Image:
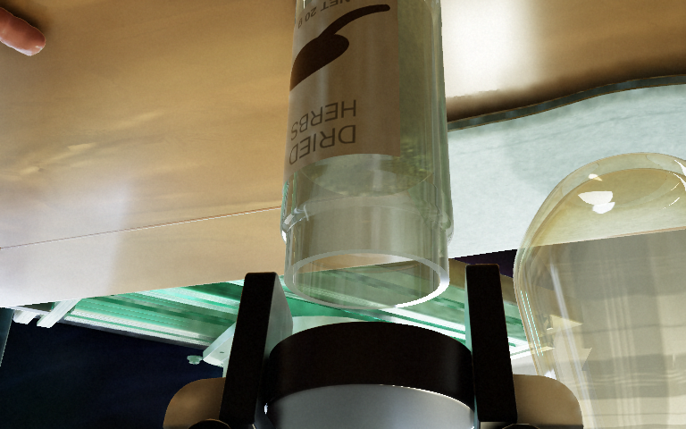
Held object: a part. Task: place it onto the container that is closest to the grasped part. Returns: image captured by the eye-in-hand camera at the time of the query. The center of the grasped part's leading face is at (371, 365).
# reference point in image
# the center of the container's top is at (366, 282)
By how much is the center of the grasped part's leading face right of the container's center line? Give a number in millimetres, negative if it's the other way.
1
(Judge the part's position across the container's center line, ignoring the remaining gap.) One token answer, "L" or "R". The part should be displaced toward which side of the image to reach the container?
L
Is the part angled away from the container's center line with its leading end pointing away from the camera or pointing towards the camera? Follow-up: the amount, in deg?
8° away
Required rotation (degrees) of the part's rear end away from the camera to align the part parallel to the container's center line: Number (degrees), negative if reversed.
8
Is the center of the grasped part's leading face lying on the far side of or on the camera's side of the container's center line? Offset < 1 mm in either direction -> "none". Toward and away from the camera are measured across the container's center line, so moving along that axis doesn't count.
camera's side
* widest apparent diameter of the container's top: 165 px
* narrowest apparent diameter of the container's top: 59 px
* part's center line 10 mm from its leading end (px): (371, 411)
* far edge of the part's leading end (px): (370, 399)
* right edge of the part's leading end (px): (474, 367)
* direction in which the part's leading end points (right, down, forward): [0.03, -0.82, 0.57]
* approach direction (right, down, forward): [0.02, -0.89, 0.45]
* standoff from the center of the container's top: 20 mm
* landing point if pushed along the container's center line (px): (371, 277)
